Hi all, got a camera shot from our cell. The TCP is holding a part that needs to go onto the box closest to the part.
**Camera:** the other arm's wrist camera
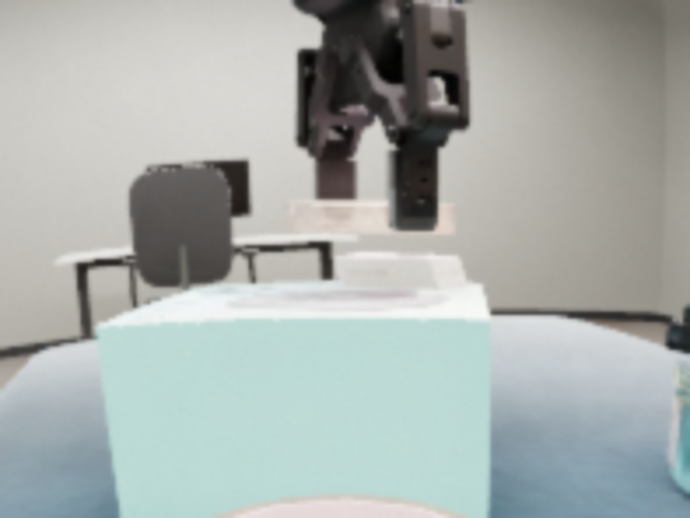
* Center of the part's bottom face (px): (370, 231)
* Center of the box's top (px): (317, 293)
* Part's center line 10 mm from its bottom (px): (370, 211)
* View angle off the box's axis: 84°
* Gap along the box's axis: 30.4 mm
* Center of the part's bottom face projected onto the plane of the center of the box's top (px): (371, 290)

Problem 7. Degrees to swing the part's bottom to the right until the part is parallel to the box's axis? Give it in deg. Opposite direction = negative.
2
